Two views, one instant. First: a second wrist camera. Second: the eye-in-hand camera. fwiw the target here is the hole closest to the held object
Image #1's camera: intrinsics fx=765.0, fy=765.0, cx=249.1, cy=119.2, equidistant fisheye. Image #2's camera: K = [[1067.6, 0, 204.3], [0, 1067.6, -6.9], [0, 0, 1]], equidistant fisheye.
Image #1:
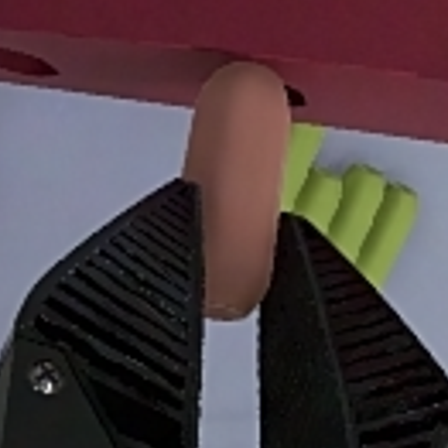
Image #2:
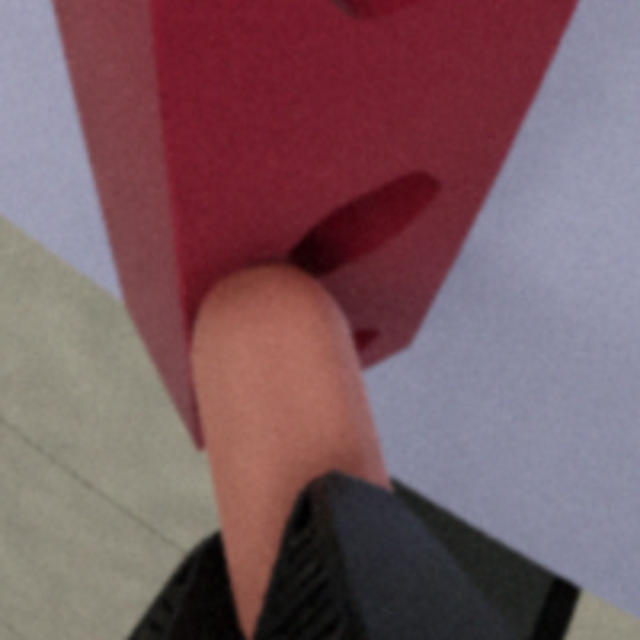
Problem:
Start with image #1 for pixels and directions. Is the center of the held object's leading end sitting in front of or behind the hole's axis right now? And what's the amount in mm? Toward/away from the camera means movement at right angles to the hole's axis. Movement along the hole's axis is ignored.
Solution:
In front, 17.5 mm
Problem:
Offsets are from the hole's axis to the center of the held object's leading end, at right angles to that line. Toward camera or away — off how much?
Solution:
17.5 mm toward the camera.
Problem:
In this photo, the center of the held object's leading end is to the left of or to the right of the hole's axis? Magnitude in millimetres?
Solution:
Left, 1.6 mm
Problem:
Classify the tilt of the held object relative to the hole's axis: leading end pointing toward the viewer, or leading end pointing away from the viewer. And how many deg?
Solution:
Away, 17°
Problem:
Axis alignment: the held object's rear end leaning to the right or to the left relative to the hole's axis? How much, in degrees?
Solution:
Right, 2°
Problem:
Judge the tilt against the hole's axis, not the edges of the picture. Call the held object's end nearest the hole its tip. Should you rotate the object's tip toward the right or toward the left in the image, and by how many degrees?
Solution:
Toward the right, 2°
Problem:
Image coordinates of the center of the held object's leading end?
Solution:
(249, 78)
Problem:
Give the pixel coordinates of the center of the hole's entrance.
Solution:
(253, 92)
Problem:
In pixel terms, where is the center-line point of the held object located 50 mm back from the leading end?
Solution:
(213, 300)
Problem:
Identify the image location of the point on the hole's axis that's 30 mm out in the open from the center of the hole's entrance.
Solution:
(229, 215)
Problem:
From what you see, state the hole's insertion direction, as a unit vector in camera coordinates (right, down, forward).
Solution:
[0.19, -0.96, 0.22]
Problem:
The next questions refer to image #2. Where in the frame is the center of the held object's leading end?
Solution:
(257, 286)
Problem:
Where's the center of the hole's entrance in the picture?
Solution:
(361, 228)
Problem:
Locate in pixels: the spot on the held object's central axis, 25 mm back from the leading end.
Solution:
(296, 462)
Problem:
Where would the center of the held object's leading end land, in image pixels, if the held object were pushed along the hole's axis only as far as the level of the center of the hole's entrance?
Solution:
(251, 275)
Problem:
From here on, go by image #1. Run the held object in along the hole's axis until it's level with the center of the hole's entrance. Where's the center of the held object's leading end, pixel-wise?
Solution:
(250, 70)
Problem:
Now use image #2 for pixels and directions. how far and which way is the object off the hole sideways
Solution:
16.1 mm left
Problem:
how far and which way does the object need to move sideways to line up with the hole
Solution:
16.1 mm right
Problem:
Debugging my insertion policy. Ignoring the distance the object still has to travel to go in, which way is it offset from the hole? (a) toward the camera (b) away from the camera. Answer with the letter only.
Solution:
a
